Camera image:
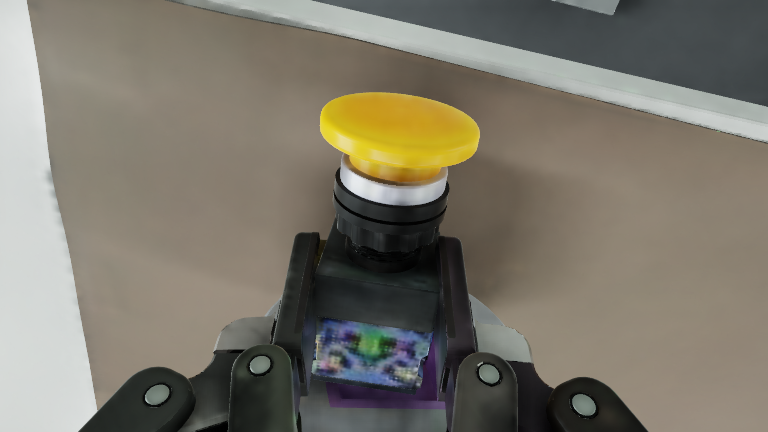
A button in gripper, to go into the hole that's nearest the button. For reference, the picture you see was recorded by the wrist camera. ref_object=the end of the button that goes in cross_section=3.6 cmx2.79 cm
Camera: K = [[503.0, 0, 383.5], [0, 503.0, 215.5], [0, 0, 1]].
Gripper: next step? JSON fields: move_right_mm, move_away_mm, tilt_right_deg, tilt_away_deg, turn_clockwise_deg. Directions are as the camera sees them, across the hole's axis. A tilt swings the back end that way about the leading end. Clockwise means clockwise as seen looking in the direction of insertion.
{"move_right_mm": 7.9, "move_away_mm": 5.5, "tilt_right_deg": 3, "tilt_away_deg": -5, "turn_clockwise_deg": -10}
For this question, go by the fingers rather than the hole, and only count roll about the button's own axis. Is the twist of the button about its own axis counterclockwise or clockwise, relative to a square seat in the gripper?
Clockwise
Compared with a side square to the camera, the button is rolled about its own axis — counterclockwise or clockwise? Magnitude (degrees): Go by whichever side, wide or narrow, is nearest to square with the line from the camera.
Clockwise, 1°
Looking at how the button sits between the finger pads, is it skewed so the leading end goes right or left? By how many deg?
Left, 5°
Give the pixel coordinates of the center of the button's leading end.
(369, 352)
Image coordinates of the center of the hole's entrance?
(393, 358)
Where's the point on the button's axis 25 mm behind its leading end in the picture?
(377, 289)
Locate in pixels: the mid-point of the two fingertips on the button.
(378, 256)
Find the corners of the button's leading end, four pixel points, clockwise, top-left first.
(323, 314), (425, 329), (423, 396), (304, 378)
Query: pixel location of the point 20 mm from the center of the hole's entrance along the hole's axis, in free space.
(403, 316)
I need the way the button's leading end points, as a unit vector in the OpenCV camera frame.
[-0.11, 0.86, 0.50]
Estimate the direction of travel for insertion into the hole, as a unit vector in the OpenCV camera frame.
[-0.14, 0.81, 0.58]
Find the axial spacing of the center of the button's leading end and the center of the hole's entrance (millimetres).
6.9 mm
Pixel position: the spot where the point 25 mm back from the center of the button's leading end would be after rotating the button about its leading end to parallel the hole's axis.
(380, 295)
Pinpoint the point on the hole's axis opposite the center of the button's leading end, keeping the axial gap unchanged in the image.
(396, 344)
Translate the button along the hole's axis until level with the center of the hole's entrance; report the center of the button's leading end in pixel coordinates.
(366, 366)
